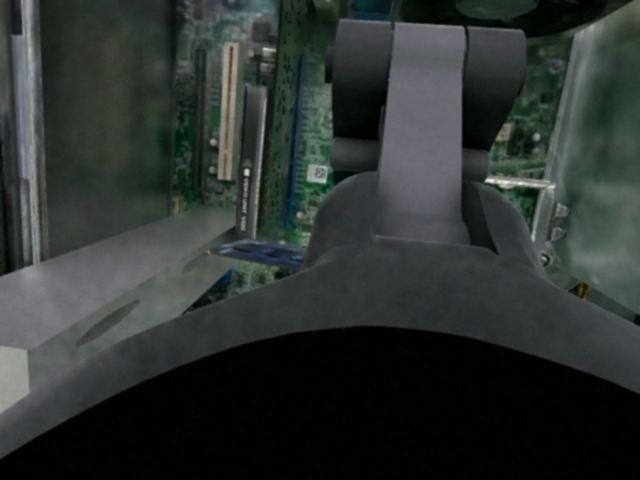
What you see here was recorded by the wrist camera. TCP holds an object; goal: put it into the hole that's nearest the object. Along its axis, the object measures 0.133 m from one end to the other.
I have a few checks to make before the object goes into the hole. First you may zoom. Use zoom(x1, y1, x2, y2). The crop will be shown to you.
zoom(140, 150, 350, 360)
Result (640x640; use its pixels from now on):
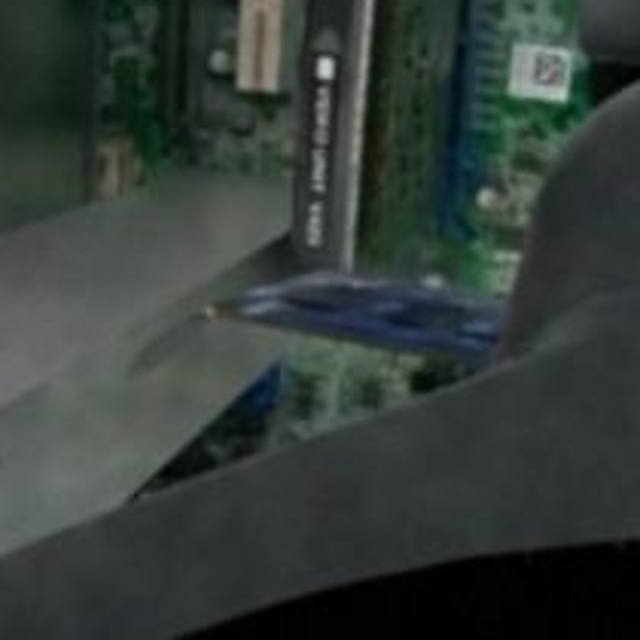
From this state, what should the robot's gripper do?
Tilt the object's back end 3 deg up in the image and 16 deg farther from the camera, pivoting on its leading end. Move the object 9.3 mm down in the image and 0.7 mm closer to the camera. Then push it straight in.
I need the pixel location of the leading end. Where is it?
[270, 289]
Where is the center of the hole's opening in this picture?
[170, 342]
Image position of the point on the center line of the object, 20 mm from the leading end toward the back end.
[394, 312]
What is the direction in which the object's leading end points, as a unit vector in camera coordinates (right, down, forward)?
[-0.93, -0.16, 0.34]
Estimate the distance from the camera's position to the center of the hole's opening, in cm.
19.1 cm
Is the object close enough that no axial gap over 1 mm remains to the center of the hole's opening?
No
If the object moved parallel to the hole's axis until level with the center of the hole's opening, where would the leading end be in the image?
[182, 278]
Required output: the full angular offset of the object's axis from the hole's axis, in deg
16
